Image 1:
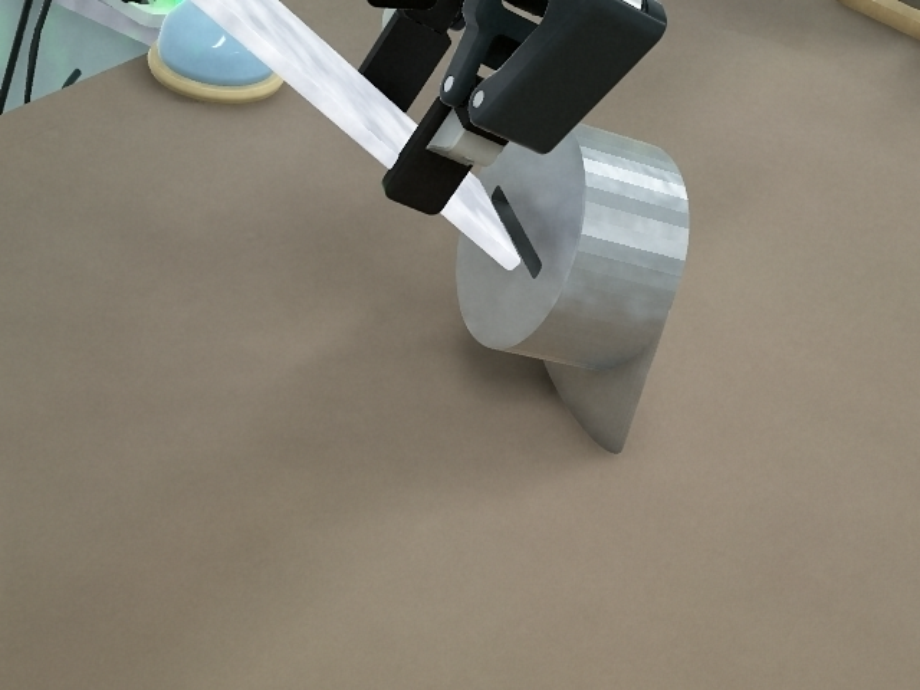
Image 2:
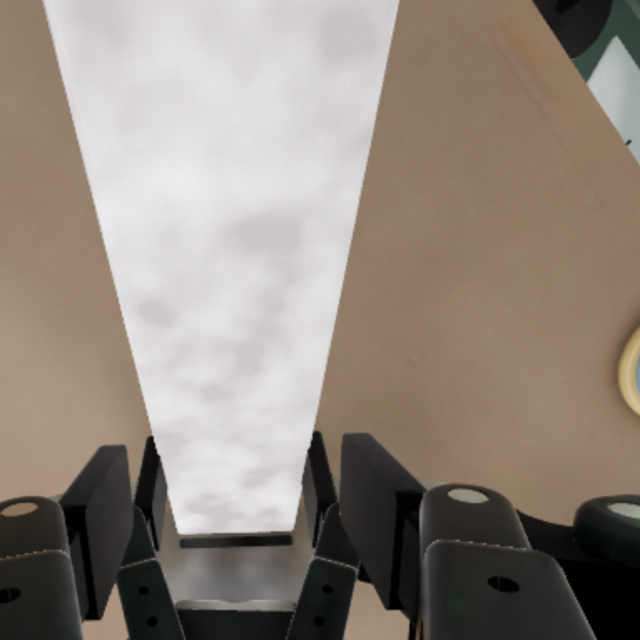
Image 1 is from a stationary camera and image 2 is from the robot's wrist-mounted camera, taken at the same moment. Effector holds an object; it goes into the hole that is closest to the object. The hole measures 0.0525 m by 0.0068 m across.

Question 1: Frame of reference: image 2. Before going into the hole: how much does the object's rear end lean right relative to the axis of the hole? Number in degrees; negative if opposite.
0

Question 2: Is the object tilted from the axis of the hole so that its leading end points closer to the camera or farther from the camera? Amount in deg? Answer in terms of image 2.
farther, 24°

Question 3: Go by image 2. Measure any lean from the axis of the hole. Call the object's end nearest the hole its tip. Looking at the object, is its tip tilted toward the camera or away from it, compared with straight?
away

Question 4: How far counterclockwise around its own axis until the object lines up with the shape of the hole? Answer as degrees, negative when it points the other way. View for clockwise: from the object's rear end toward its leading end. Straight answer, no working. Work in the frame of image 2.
0

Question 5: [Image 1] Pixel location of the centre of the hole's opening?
(515, 230)

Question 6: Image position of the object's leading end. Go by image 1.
(495, 225)

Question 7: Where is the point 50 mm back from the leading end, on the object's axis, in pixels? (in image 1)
(405, 147)

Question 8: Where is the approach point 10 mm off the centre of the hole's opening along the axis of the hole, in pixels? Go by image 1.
(491, 224)

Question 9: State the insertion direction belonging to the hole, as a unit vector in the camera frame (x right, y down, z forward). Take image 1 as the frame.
[0.86, 0.18, 0.47]

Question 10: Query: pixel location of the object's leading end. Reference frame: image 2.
(235, 527)

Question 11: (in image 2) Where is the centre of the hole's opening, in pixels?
(236, 541)

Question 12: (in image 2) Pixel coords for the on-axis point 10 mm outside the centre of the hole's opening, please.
(235, 525)

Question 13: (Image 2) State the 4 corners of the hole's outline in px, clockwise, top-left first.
(179, 538), (292, 535), (294, 545), (178, 548)

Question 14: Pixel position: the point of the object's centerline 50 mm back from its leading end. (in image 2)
(233, 470)

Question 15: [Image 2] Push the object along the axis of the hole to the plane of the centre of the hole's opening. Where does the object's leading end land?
(235, 541)

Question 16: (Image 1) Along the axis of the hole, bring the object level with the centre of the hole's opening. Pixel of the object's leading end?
(515, 231)

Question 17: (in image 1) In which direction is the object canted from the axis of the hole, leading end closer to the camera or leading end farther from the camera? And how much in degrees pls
farther, 12°

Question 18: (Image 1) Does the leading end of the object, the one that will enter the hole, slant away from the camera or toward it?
away
